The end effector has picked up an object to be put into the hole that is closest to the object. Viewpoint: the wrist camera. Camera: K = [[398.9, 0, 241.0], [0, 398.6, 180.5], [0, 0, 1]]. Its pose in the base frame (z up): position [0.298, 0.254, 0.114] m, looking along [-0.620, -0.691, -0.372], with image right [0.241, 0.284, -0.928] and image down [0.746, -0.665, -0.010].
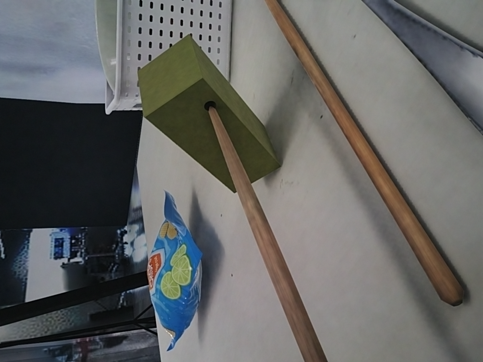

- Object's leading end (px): (210, 107)
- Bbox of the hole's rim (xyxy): [204, 100, 216, 110]
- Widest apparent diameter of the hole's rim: 12 px
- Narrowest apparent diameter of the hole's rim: 10 px
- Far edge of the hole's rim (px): (211, 110)
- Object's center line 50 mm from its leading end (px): (241, 181)
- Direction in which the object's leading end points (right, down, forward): [-0.30, -0.73, 0.61]
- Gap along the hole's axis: 0.2 mm
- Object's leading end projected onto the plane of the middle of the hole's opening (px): (210, 106)
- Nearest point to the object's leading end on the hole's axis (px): (210, 106)
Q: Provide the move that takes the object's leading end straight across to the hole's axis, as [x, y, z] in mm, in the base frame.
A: [0.0, 0.6, 0.3]
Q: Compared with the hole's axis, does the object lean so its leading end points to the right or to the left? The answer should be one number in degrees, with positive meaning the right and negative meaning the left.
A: -4
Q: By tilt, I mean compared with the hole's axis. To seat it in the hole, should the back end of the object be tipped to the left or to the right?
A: left
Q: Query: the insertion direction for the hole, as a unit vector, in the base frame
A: [-1.00, 0.00, 0.00]
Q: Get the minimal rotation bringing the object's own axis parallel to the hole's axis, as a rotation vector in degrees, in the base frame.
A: [0, -3, -1]
